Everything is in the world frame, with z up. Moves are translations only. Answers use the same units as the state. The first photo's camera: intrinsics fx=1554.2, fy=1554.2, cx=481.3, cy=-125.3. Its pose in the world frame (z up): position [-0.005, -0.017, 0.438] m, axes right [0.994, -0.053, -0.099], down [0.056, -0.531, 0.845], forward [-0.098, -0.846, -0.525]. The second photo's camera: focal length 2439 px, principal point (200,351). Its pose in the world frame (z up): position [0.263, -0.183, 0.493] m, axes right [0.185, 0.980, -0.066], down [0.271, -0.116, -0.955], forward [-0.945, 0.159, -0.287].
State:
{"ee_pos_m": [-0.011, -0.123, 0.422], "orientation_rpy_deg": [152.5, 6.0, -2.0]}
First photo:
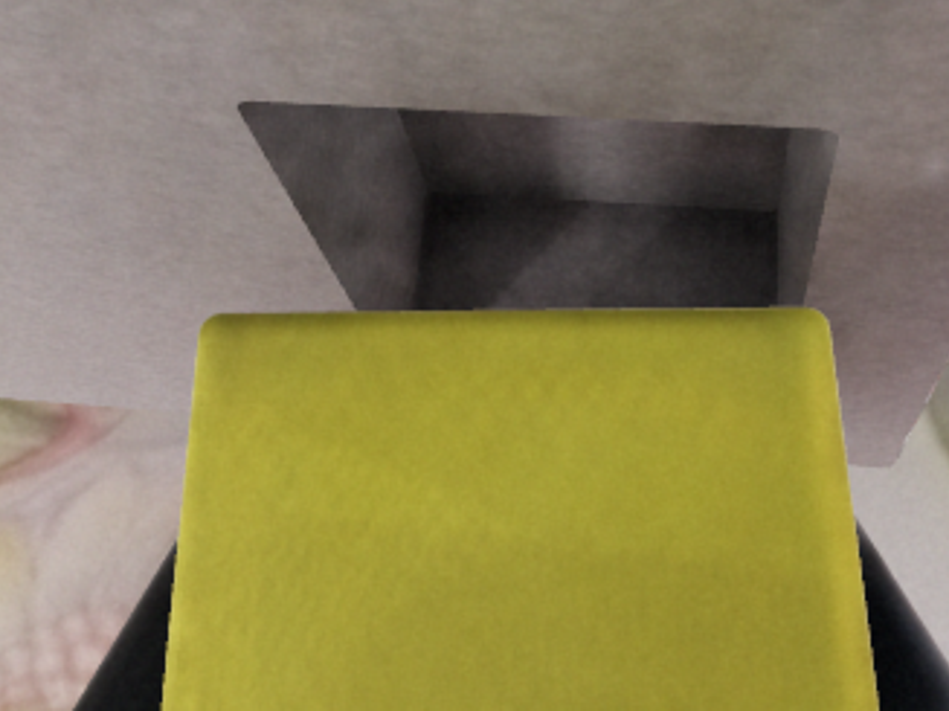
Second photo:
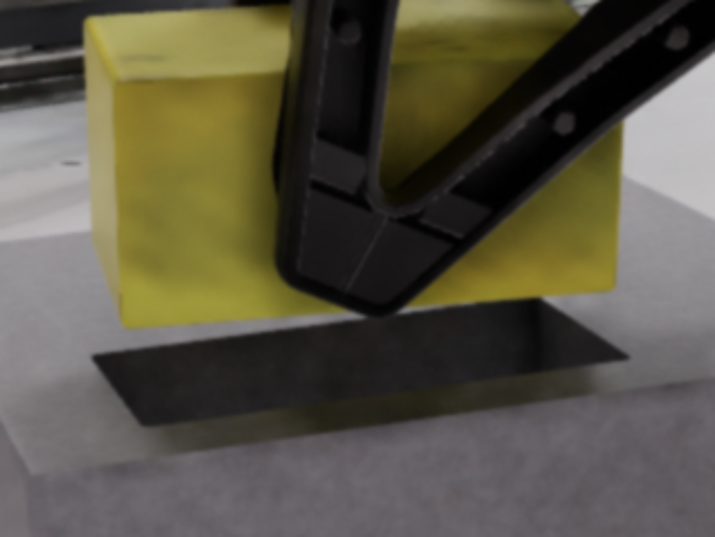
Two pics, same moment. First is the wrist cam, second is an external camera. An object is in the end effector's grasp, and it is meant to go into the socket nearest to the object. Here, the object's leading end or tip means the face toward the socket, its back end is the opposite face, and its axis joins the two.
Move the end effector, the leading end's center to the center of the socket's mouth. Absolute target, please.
[-0.009, -0.123, 0.412]
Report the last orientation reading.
[152.5, 6.0, -2.0]
